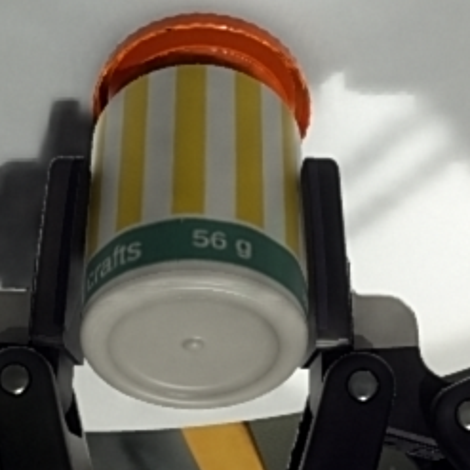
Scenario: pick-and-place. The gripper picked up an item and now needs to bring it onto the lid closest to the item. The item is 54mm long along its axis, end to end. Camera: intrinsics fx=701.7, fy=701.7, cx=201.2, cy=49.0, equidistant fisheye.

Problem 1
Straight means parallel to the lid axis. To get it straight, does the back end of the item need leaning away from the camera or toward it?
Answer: Away from the camera

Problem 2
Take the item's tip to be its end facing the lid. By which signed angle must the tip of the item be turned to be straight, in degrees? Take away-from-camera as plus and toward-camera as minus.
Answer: -4°

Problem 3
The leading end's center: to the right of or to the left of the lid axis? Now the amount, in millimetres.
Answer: left, 0.8 mm
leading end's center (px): (197, 154)
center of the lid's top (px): (201, 121)
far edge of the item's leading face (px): (195, 229)
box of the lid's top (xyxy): [111, 45, 291, 185]
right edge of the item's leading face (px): (300, 155)
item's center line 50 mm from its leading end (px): (193, 334)
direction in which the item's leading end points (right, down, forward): [0.01, -0.48, 0.87]
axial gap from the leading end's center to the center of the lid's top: 11.4 mm
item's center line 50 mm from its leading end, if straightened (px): (192, 347)
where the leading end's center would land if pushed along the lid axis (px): (197, 121)
